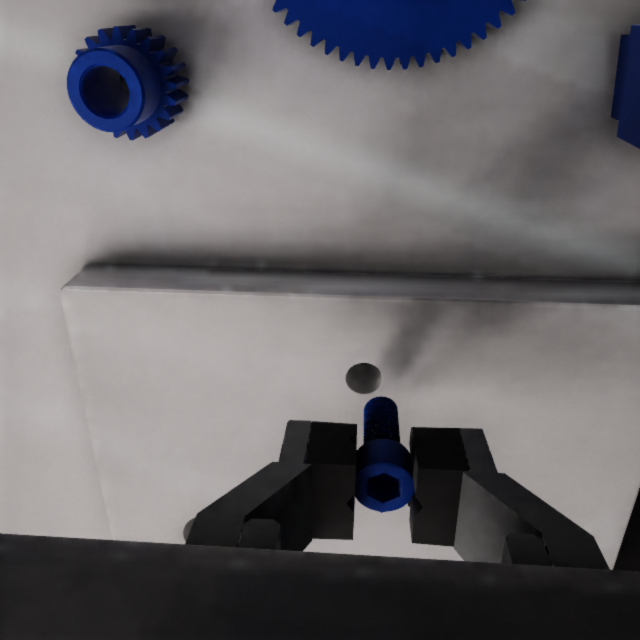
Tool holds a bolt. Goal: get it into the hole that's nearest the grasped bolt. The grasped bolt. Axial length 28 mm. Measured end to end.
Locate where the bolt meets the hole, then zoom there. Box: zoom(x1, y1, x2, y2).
zoom(270, 340, 460, 530)
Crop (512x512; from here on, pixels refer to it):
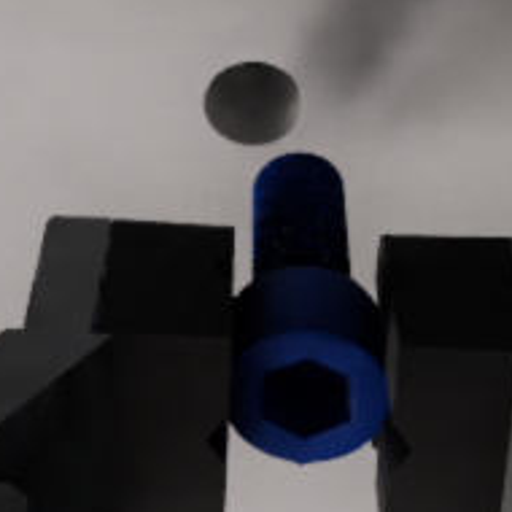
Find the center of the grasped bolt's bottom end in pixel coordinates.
(298,187)
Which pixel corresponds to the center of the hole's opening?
(253,104)
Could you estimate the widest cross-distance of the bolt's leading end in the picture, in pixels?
91 px
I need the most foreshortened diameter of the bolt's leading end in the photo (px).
76 px
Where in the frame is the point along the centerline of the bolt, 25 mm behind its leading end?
(305,370)
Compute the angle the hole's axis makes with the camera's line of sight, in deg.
33°
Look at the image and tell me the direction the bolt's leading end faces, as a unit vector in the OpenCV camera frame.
[0.07, -0.42, 0.91]
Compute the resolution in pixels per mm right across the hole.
10.7
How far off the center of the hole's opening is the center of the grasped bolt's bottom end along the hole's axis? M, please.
0.0084 m
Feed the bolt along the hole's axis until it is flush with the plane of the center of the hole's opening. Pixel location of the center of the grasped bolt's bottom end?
(296,134)
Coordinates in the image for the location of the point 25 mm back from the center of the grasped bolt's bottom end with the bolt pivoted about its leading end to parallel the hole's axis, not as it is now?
(304,382)
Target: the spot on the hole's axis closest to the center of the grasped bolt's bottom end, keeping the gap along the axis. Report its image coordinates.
(253,155)
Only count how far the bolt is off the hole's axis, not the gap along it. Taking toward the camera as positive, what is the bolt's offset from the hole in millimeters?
-3.4 mm
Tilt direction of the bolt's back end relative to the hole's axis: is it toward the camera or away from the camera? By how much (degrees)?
toward, 3°
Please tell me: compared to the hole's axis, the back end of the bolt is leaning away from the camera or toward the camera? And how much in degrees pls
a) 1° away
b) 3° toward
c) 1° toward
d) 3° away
b
